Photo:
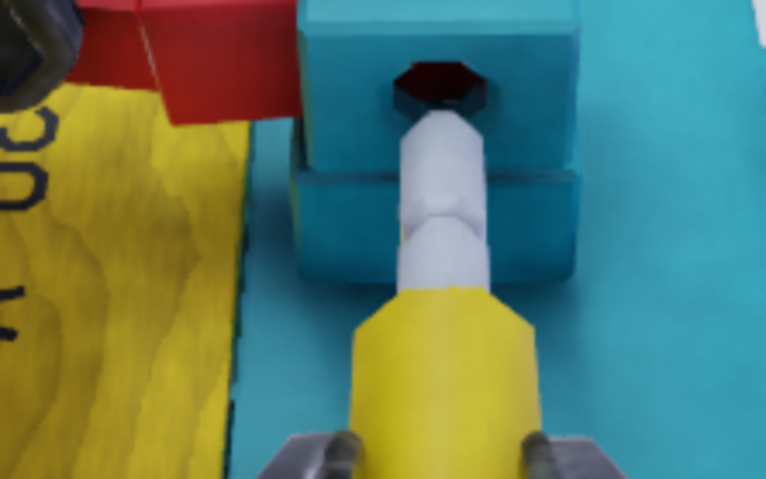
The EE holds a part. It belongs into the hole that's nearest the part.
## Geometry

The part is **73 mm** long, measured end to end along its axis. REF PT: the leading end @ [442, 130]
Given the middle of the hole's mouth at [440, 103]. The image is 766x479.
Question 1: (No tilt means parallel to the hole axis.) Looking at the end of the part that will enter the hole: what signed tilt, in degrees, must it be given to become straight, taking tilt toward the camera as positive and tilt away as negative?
14°
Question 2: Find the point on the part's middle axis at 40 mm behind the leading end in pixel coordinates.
[445, 400]
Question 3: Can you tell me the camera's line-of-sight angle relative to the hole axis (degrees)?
47 deg
